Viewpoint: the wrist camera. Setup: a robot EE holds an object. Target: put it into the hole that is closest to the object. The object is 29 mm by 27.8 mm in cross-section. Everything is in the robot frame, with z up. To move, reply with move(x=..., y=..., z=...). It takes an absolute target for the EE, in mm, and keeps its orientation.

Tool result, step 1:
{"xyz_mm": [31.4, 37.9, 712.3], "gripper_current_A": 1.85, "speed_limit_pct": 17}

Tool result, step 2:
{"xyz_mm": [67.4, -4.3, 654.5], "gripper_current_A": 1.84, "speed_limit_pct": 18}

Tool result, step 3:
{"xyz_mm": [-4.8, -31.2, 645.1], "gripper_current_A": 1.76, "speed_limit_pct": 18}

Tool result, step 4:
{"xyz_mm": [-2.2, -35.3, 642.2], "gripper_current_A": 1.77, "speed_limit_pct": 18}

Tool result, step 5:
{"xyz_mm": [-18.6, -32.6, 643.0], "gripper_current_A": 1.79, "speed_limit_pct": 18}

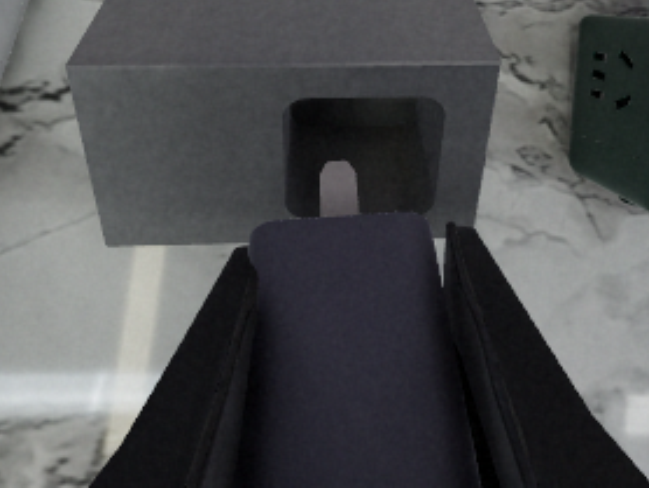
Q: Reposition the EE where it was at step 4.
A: move(x=-2.2, y=-35.3, z=642.2)
